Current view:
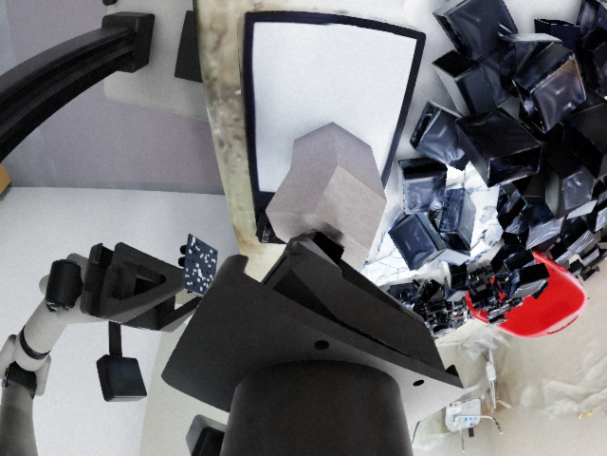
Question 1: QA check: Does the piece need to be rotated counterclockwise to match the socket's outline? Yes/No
Yes
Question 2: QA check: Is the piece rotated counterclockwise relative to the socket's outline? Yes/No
No
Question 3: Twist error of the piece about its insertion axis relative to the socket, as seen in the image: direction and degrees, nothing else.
clockwise 7°
